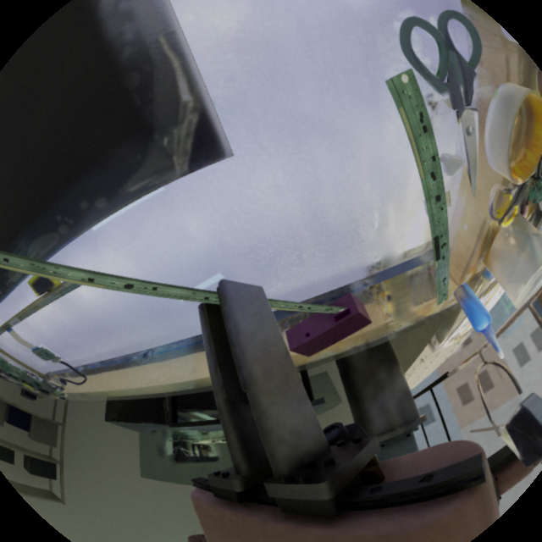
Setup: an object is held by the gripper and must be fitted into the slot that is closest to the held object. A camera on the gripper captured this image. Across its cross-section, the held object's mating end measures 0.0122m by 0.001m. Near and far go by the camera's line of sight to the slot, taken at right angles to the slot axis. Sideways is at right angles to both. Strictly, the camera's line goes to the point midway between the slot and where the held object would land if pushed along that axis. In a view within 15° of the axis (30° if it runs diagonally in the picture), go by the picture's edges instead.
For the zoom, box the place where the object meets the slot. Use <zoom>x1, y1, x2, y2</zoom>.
<zoom>300, 260, 400, 360</zoom>
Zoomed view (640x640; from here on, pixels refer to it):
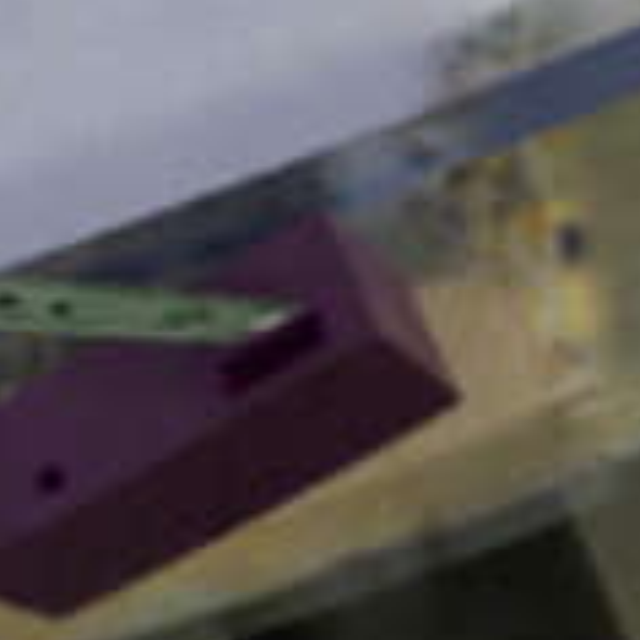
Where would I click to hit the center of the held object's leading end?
(268, 323)
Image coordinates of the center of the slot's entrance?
(271, 354)
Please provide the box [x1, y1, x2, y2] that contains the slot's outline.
[215, 306, 329, 400]
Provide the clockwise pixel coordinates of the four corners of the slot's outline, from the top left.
(215, 367), (314, 306), (329, 340), (227, 400)
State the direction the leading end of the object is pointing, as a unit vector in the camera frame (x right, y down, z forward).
[0.71, 0.17, 0.68]
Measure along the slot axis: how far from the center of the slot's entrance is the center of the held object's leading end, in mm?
2 mm
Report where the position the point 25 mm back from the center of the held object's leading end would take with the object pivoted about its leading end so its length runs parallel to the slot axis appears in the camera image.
(183, 262)
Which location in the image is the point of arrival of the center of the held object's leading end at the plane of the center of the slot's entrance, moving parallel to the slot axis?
(276, 329)
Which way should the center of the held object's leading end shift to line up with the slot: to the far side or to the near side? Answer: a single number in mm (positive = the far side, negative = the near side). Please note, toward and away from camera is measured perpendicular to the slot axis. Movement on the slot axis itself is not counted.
-2
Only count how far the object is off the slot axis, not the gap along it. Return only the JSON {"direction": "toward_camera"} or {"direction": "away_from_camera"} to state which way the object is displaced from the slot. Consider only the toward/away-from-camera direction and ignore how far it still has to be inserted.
{"direction": "away_from_camera"}
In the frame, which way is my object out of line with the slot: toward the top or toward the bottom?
top
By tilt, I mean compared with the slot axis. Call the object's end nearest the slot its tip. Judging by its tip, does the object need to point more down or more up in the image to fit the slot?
down
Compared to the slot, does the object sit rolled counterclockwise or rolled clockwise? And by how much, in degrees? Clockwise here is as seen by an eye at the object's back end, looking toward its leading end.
11° clockwise
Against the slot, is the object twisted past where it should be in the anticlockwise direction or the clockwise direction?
clockwise
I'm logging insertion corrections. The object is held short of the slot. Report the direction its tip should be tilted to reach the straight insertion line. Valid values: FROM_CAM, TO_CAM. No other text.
TO_CAM
